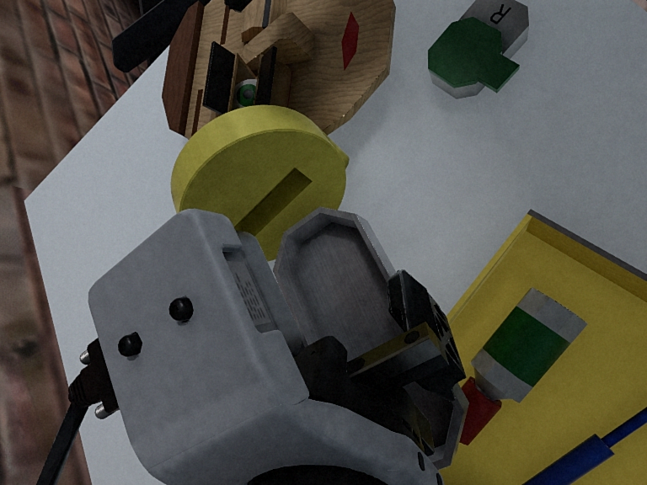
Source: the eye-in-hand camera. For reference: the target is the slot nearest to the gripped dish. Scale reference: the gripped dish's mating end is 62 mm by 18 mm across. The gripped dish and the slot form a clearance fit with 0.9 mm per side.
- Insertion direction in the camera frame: [-0.42, -0.70, 0.58]

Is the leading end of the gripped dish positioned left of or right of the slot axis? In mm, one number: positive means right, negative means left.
16.6

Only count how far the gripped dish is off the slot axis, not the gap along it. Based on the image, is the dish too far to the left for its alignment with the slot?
No
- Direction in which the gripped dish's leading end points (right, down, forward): [-0.40, -0.83, 0.38]

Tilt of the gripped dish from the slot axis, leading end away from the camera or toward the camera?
Toward

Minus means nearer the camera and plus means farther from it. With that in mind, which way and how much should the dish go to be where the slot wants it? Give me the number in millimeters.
+3.7 mm
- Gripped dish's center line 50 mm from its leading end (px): [343, 294]
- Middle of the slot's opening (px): [270, 207]
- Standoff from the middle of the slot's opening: 31.1 mm
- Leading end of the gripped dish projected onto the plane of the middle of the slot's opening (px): [289, 191]
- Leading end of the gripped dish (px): [308, 223]
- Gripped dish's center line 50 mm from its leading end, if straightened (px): [345, 285]
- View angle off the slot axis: 46°
